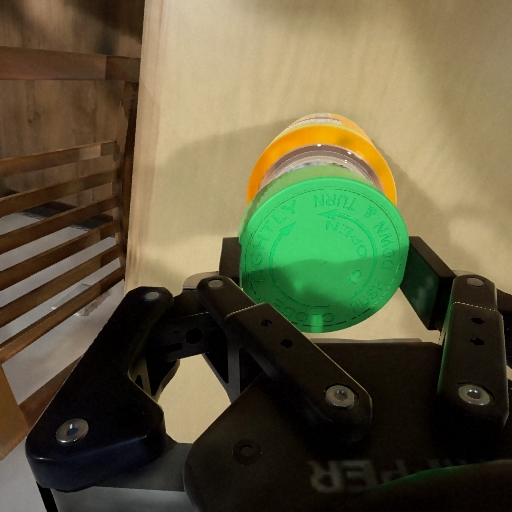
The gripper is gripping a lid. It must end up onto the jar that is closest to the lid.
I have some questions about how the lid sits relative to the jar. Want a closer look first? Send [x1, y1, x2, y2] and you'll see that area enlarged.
[210, 70, 460, 320]
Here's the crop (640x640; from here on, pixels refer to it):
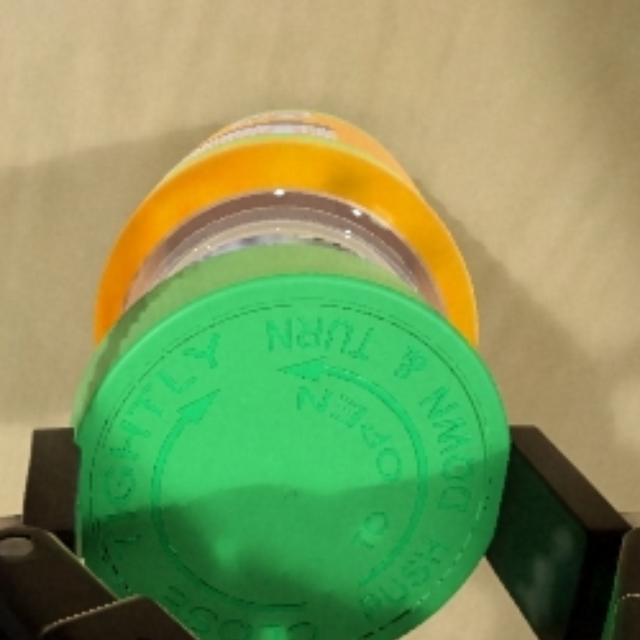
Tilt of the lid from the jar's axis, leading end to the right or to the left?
left
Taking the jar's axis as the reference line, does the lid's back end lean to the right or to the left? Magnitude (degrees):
right, 11 degrees
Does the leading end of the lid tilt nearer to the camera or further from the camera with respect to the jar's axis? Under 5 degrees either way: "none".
none
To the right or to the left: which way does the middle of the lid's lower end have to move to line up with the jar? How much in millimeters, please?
0 mm
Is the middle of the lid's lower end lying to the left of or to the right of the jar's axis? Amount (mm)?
0 mm
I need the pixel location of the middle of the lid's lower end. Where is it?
[270, 446]
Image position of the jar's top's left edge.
[124, 377]
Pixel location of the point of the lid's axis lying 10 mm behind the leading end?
[280, 470]
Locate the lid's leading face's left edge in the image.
[68, 442]
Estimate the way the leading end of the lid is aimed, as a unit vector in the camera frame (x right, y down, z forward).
[-0.02, -0.42, 0.91]
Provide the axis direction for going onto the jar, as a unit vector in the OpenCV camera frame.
[0.18, -0.39, 0.90]
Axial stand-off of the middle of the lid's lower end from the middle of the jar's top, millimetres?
30 mm
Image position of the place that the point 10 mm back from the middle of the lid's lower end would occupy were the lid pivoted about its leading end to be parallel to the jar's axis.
[268, 468]
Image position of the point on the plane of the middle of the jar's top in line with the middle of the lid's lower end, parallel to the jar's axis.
[276, 391]
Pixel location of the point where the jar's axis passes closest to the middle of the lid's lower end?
[271, 446]
